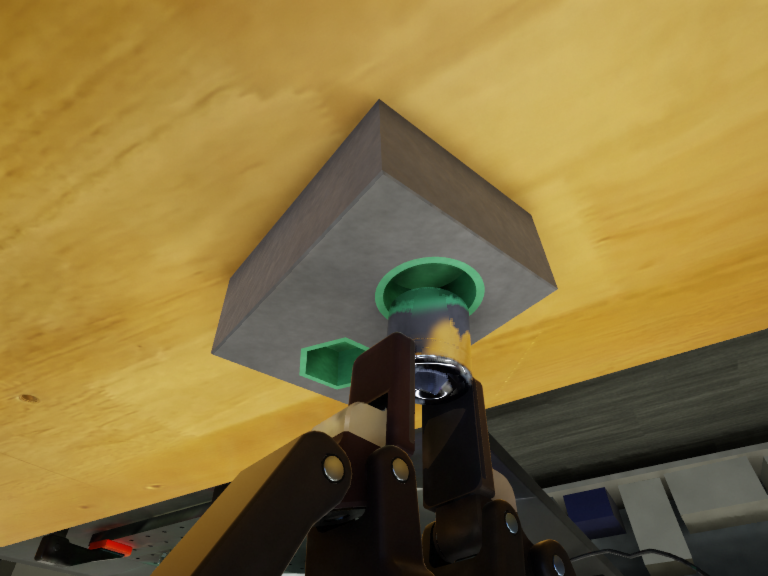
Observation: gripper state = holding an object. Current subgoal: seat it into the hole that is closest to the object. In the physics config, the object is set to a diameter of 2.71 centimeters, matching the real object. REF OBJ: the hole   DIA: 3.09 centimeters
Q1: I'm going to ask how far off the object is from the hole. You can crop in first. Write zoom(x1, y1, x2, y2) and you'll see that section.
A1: zoom(280, 210, 500, 430)
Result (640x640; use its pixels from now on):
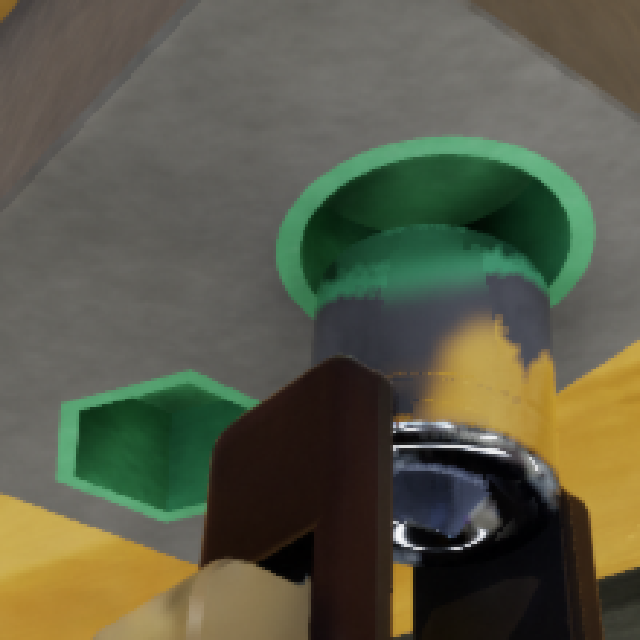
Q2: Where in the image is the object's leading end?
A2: [432, 301]
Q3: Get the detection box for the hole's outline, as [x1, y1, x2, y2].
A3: [300, 155, 571, 335]
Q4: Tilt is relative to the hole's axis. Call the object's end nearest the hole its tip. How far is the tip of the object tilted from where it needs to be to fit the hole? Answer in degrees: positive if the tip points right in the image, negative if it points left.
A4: +5.9°
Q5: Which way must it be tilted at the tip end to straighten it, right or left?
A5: left
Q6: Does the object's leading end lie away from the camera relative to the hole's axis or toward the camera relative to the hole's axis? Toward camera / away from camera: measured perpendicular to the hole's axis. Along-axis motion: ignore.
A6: Away
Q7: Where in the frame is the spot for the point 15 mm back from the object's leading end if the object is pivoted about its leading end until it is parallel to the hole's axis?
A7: [444, 406]
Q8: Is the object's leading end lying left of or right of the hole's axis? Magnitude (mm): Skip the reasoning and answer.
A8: 1.0 mm left
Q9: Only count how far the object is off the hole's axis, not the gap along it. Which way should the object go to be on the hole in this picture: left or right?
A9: right
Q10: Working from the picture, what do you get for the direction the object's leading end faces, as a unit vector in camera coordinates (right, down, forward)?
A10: [0.08, -0.73, 0.68]
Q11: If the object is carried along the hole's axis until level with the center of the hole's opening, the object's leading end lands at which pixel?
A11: [431, 292]
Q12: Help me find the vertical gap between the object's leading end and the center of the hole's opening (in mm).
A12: 1.4
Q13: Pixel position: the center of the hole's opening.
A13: [435, 251]
